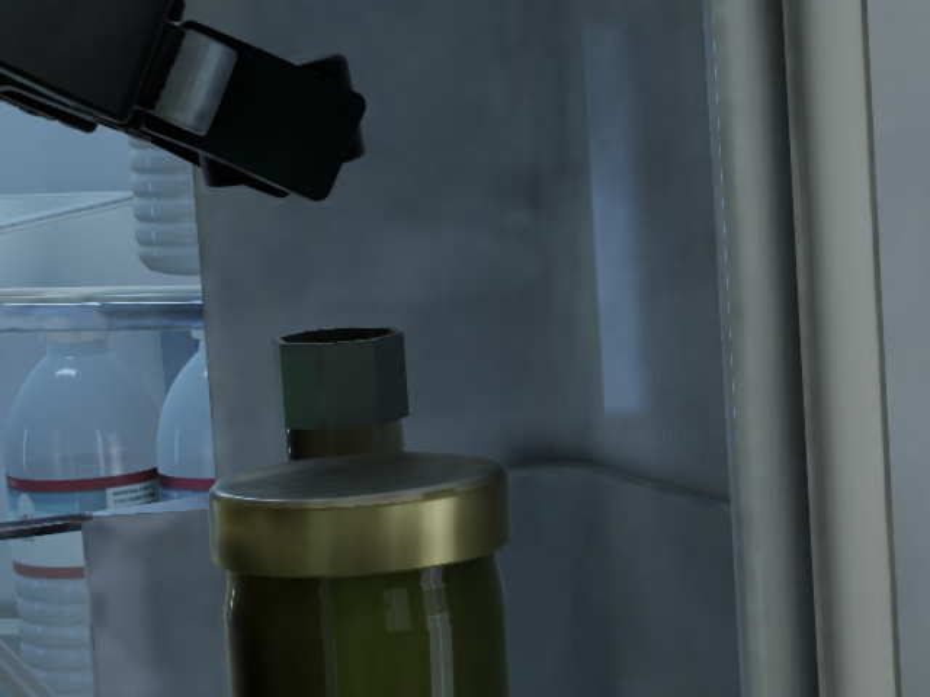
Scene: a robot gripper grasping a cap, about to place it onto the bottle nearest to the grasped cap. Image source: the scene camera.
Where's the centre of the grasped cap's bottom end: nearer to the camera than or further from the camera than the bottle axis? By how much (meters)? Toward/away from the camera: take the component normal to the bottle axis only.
Hard to tell from this view: probably between 0.0040 m nearer and 0.0070 m further. A closer look or another angle would help.

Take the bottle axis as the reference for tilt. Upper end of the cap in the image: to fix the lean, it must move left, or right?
right

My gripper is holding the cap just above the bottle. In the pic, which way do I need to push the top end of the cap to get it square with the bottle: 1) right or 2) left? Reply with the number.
1

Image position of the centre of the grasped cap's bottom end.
(285, 171)

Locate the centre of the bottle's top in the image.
(337, 334)

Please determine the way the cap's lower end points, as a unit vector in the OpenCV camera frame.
[0.18, 0.97, 0.14]

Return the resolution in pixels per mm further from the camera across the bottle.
0.6

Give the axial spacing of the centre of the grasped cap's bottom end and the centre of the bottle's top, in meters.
0.0319 m

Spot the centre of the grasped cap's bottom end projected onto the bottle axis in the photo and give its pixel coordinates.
(326, 167)

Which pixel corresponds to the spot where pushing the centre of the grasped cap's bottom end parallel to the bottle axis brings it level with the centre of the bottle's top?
(296, 338)
